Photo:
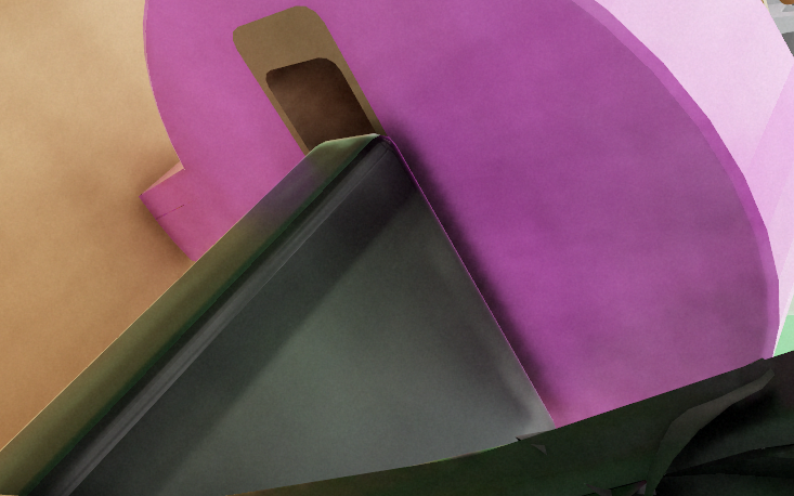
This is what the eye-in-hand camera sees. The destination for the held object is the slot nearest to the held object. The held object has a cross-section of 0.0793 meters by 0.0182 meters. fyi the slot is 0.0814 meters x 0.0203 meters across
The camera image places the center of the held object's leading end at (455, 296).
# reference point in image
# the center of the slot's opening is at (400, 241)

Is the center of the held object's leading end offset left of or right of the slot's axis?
Right
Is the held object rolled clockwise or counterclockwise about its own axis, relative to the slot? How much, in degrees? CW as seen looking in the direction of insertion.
2° counterclockwise
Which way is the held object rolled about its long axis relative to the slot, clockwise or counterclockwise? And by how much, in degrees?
2° counterclockwise
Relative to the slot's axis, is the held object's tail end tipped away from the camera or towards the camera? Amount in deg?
0°
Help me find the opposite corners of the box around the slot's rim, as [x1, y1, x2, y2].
[259, 54, 515, 380]
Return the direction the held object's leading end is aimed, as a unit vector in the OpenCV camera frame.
[0.55, -0.66, 0.52]
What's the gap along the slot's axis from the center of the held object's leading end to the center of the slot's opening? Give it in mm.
3 mm
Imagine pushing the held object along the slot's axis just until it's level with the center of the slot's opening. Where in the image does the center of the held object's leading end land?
(463, 285)
